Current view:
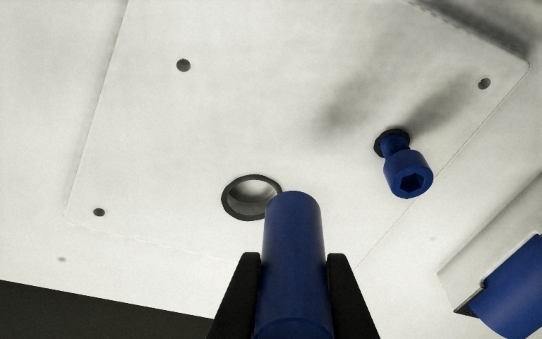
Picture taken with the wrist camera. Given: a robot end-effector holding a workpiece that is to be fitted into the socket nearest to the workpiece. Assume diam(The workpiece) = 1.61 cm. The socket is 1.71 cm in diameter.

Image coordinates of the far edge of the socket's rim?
(255, 217)
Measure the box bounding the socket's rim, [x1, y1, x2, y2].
[227, 180, 277, 217]
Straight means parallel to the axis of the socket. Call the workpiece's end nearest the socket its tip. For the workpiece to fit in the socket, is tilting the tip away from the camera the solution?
No
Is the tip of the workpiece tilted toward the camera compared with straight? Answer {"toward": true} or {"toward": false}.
{"toward": false}
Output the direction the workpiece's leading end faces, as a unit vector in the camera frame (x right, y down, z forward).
[0.04, -0.46, 0.89]
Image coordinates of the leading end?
(293, 214)
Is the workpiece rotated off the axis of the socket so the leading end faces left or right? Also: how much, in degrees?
Right, 7°
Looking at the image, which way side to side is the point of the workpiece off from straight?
Right
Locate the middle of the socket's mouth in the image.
(252, 199)
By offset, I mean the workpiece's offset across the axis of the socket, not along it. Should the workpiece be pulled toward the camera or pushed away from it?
pushed
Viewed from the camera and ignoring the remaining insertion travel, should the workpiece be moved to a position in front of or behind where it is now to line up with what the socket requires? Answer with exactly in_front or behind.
behind
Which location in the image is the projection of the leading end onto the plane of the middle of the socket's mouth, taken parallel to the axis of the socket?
(284, 169)
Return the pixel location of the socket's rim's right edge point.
(277, 195)
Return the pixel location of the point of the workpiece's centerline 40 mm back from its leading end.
(293, 314)
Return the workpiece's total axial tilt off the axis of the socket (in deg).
15°
